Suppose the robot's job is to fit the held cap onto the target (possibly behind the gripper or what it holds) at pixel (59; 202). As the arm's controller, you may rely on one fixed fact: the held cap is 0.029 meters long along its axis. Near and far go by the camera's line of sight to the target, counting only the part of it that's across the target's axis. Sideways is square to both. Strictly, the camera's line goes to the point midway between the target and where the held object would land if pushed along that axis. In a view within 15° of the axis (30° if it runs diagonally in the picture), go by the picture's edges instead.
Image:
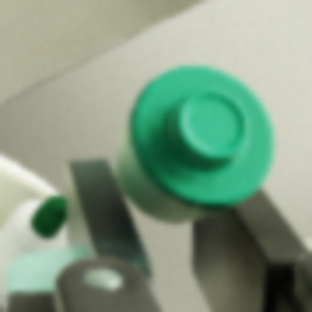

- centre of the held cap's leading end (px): (168, 169)
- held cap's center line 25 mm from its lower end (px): (206, 125)
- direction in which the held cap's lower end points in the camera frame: [0.00, 0.32, 0.95]
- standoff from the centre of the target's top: 19.1 mm
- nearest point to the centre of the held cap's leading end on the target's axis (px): (102, 143)
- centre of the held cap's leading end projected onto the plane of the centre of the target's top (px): (120, 226)
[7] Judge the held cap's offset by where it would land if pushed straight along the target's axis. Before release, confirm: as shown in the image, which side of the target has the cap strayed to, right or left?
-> Right
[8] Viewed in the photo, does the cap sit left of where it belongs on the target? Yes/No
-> No
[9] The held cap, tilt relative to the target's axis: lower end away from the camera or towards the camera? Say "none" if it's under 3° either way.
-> away
